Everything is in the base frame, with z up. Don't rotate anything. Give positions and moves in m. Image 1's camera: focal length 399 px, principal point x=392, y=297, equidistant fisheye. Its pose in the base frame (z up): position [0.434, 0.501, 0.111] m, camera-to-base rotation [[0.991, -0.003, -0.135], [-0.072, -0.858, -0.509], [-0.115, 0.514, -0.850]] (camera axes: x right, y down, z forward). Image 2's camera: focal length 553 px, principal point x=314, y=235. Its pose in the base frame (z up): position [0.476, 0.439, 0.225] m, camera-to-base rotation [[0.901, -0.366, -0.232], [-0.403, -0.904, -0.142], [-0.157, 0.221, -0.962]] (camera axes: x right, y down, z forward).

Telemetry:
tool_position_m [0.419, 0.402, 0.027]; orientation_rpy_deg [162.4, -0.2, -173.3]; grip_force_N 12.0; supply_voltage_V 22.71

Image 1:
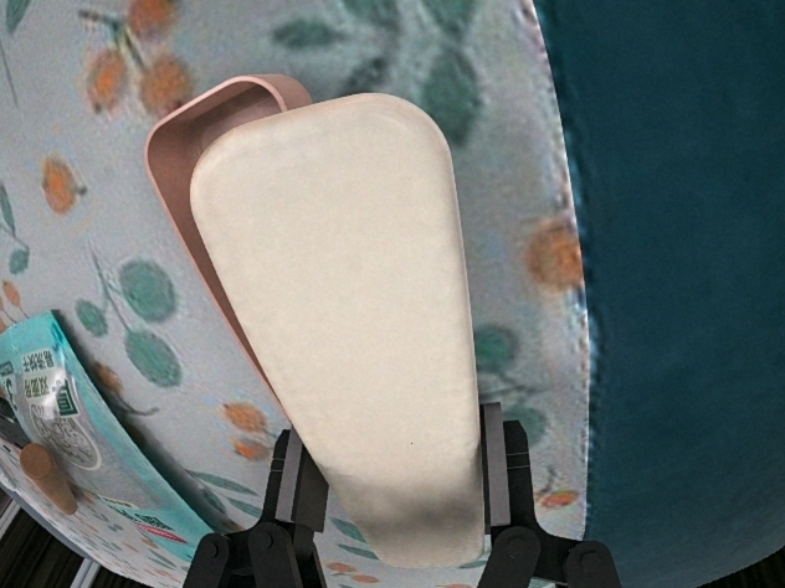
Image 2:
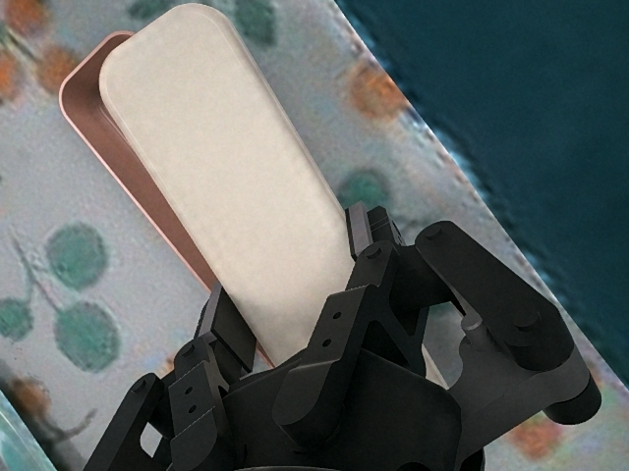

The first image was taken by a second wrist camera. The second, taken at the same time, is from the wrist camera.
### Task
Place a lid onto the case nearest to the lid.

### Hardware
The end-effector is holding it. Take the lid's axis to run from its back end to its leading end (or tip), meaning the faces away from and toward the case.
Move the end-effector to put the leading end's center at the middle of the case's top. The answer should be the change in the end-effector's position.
[-0.019, 0.012, -0.009]
